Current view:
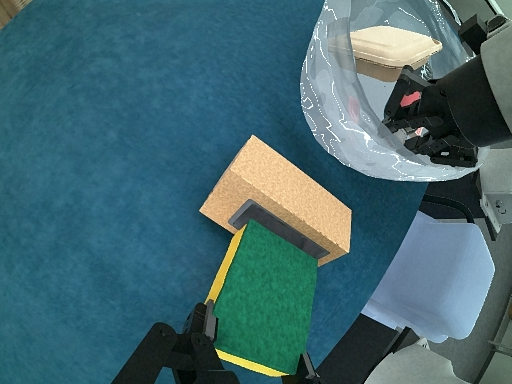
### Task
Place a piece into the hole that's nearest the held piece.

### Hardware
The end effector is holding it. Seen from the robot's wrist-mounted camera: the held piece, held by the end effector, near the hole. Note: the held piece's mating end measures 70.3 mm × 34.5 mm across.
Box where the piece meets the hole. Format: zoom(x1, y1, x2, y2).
zoom(120, 94, 410, 384)
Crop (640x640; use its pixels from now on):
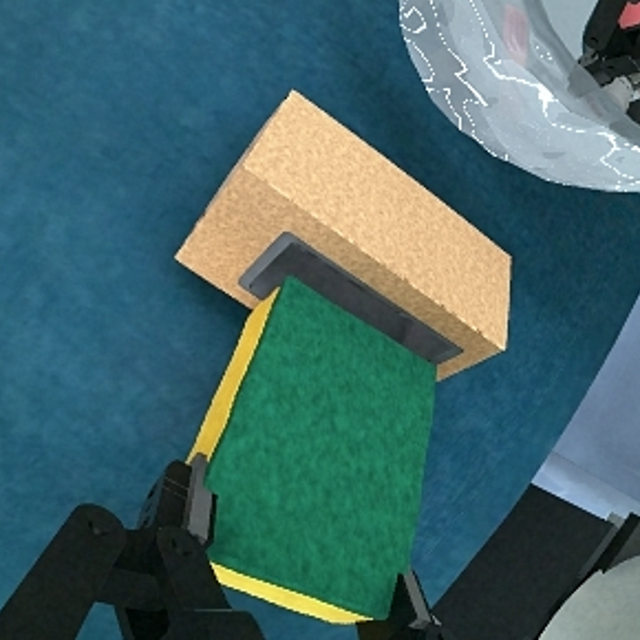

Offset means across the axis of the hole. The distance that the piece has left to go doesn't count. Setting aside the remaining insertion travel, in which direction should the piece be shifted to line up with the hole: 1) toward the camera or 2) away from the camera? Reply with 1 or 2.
1

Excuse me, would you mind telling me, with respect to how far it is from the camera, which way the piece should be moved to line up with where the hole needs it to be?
Nearer the camera

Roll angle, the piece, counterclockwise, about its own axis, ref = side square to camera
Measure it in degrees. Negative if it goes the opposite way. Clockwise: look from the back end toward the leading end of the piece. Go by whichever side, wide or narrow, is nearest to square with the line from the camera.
-26

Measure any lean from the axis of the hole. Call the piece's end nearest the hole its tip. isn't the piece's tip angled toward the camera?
no

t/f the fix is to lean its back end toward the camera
false

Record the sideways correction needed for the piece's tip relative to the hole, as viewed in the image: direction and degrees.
Right, 2°

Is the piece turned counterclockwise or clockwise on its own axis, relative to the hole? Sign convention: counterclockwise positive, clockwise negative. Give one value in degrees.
1

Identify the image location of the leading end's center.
[342, 340]

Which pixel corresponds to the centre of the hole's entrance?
[348, 318]

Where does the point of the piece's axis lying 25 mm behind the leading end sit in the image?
[328, 393]

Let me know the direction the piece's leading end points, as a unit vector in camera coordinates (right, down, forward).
[0.26, -0.59, 0.76]

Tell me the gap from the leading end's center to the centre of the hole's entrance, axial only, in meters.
0.003

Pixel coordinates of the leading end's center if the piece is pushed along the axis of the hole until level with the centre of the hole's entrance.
[344, 335]

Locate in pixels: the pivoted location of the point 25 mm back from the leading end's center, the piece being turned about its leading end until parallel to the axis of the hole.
[324, 395]

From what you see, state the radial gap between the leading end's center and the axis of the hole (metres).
0.012
